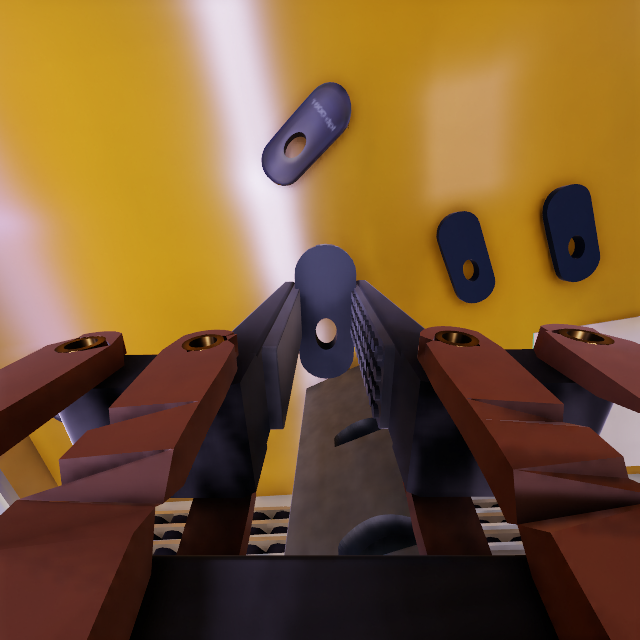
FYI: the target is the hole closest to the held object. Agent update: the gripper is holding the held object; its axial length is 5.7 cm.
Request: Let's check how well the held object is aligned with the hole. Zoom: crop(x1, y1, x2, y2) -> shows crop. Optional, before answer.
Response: crop(70, 170, 430, 530)
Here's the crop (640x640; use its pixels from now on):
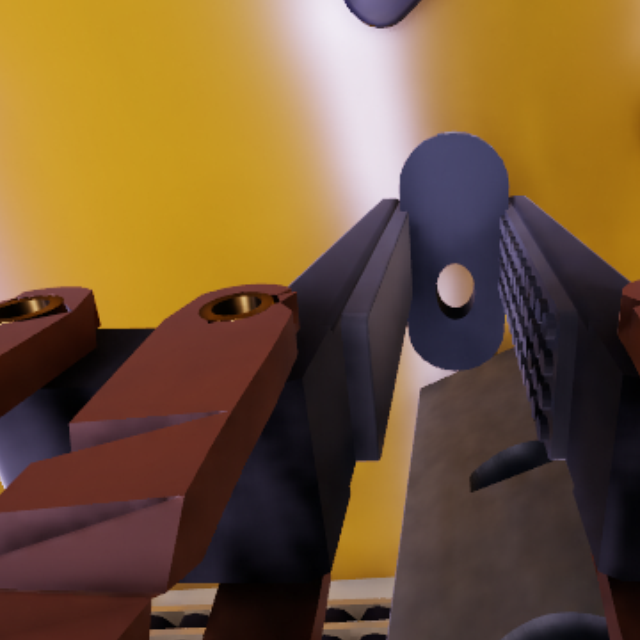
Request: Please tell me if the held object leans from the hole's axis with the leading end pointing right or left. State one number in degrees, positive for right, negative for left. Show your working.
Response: Leading end at (456, 364)
50 mm back along its center line: (453, 165)
If it were straight, that would be at (354, 189)
The difference has a component of 95.1 px right
At about 4.54 px/mm, that's 95.1 / 4.54 = 20.9 mm
Its rear end leans asin(20.9 / 50) = 25° that way, so its leading end points left
=> -25
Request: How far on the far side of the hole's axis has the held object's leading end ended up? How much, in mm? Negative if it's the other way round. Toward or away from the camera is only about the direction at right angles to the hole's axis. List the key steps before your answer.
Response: Leading end at (456, 364), hole at (513, 460)
Gap along the axis ≈ 35.7 mm
Pushed straight in, it lands at (515, 465)
Its miss has a component of 5.6 px towards the camera
Scale that way ≈ 2.55 px/mm
Offset = 5.6 / 2.55 = 2.2 mm
=> -2.2
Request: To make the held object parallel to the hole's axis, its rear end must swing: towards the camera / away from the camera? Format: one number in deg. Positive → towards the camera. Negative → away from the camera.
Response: -10
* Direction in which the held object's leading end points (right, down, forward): [0.02, 0.93, 0.36]
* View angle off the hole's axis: 50°
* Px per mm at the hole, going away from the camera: 2.5
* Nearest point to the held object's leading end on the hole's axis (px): (455, 360)
